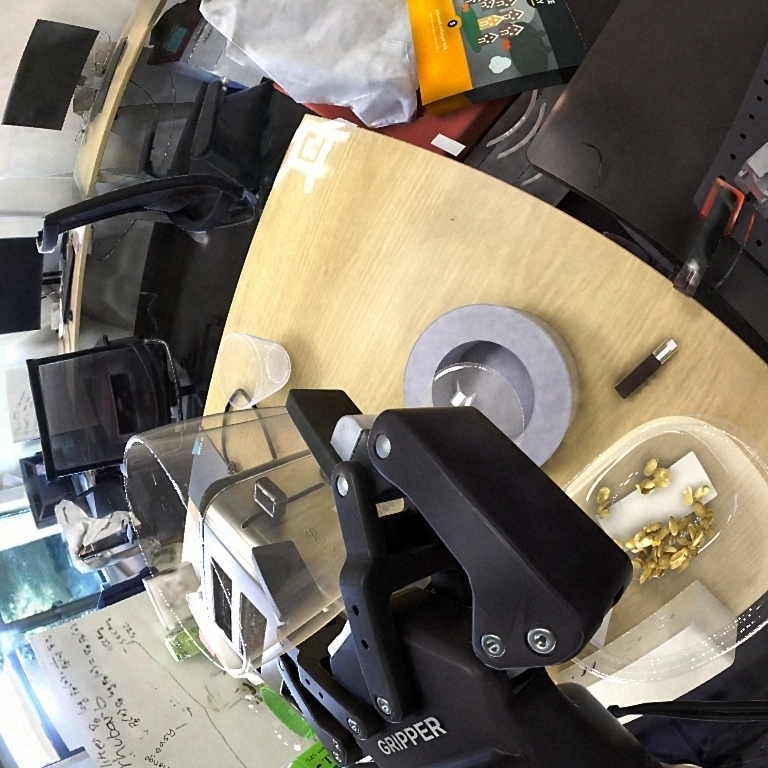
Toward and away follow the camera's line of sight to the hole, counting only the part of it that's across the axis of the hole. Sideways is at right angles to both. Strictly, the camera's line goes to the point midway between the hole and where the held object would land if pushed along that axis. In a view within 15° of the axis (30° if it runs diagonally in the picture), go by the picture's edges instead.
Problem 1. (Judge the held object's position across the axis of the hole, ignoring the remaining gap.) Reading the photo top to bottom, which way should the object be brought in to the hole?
Toward the top

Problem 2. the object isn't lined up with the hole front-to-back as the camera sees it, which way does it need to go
forward, toward the camera

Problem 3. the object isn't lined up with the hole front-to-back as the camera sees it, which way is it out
back, away from the camera

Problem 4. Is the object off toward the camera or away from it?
away
